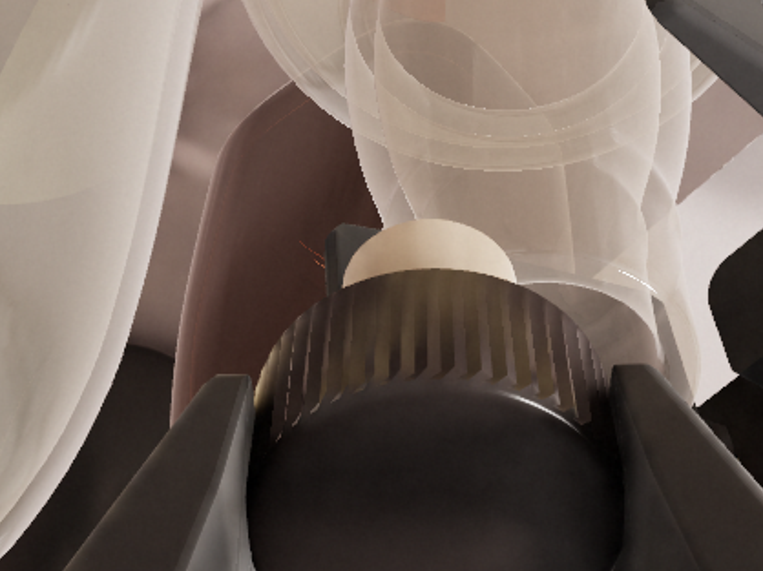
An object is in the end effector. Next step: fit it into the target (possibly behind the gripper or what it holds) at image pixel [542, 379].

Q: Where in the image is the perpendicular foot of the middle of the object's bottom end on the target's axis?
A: (543, 387)
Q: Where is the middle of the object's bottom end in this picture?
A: (429, 282)
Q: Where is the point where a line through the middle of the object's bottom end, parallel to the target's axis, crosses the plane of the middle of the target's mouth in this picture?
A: (429, 275)
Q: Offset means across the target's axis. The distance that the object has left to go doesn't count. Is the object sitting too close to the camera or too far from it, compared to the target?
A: Too close
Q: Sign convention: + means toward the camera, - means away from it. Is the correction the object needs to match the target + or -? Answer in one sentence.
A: The correction is -.
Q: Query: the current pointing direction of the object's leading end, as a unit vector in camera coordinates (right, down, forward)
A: [-0.01, -0.43, 0.90]
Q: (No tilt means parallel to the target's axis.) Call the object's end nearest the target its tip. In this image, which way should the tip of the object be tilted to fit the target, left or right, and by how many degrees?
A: Right, 2 degrees
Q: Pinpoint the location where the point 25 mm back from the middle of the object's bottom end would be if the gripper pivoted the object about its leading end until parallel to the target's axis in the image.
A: (426, 514)
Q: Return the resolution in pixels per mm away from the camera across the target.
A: 7.9
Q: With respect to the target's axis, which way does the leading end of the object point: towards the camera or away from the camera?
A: Away
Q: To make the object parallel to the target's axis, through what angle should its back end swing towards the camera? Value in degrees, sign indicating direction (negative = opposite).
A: -2
